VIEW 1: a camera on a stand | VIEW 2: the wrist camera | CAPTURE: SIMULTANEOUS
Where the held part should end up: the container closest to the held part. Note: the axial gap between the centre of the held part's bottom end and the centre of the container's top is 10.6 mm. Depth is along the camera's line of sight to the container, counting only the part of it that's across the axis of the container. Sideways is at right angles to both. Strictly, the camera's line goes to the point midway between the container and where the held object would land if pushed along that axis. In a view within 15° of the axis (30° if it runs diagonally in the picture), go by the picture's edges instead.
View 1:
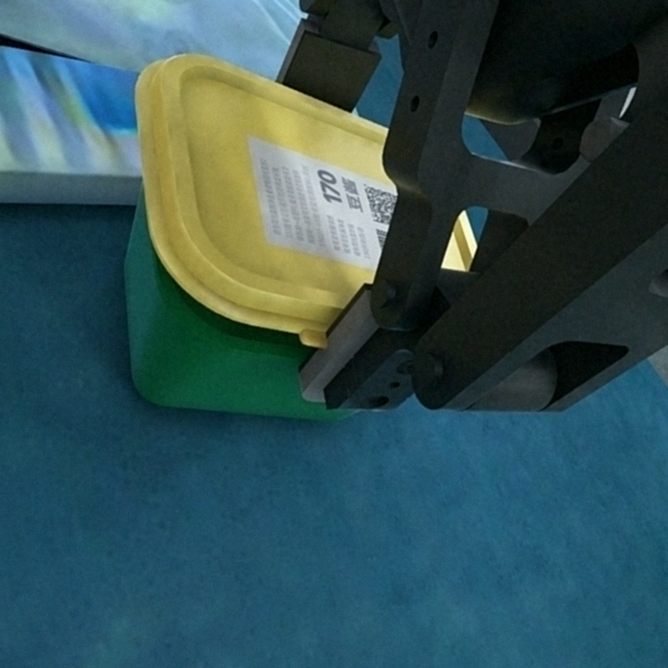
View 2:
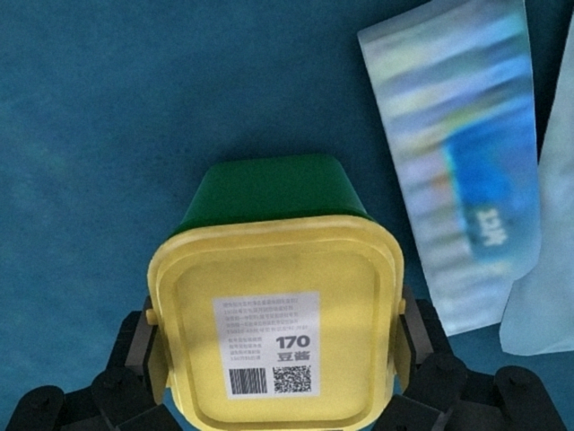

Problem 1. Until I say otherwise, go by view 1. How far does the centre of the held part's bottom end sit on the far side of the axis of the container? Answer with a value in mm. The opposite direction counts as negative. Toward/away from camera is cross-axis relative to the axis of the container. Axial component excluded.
-2.4
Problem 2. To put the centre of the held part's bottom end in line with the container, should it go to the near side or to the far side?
far side
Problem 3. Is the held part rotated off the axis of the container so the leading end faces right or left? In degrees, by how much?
0.5° left
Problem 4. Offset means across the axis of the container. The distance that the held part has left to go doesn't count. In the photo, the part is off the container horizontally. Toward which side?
The left side
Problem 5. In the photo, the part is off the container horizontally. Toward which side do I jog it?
The right side
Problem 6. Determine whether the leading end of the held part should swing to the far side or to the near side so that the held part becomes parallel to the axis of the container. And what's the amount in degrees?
0.7° to the far side
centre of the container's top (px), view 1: (324, 245)
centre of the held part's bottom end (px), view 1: (330, 214)
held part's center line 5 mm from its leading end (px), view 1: (341, 201)
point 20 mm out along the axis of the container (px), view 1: (367, 195)
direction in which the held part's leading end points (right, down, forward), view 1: [-0.54, 0.50, 0.68]
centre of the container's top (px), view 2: (277, 323)
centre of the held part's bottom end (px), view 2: (278, 337)
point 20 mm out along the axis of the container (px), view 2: (277, 369)
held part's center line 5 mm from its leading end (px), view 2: (278, 349)
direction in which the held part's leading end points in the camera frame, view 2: [-0.03, -0.59, 0.80]
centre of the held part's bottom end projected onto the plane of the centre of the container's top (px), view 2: (277, 313)
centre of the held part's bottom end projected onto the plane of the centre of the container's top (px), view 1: (309, 239)
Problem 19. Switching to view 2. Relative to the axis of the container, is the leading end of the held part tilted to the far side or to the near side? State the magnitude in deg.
0.9° to the near side
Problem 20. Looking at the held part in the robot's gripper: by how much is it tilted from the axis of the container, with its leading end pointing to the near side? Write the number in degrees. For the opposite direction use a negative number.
+0.9
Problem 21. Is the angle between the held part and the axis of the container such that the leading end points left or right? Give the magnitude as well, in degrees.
0.3° left
